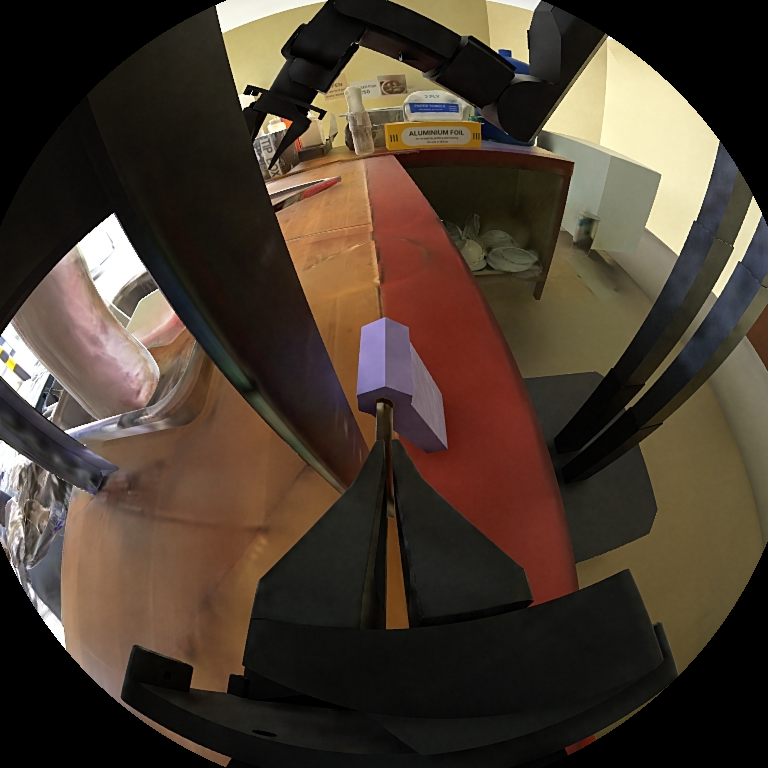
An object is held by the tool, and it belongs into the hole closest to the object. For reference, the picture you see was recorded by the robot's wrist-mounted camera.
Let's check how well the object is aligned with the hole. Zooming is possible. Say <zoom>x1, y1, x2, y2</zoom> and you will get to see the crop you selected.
<zoom>340, 370, 440, 470</zoom>
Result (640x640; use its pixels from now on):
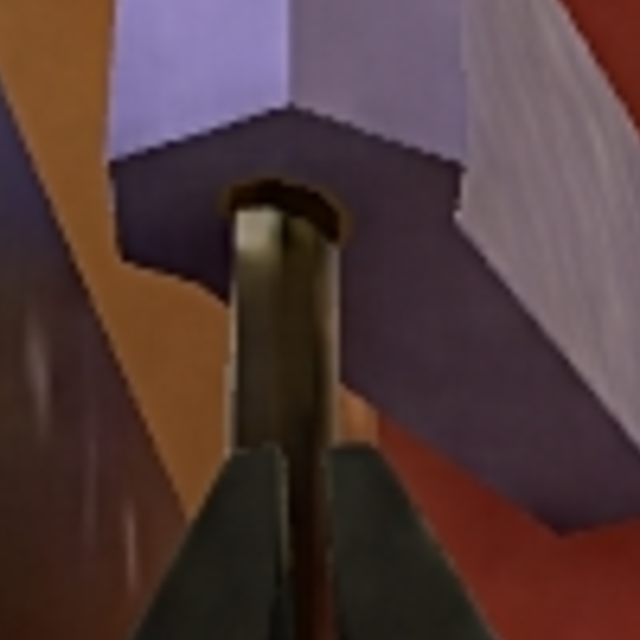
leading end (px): (284, 233)
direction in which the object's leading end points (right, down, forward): [0.00, -0.80, 0.60]
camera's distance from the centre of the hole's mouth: 12.9 cm
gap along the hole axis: 0.2 mm
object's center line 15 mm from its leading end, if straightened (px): (283, 425)
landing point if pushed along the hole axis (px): (284, 230)

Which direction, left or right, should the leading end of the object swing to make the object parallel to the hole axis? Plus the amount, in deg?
right, 0.2 degrees

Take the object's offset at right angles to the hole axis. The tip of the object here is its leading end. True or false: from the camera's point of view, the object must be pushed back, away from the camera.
False

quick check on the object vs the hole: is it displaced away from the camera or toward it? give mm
away from the camera, 2.1 mm

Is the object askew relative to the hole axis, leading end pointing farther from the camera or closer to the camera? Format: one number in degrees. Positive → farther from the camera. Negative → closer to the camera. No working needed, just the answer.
1.8
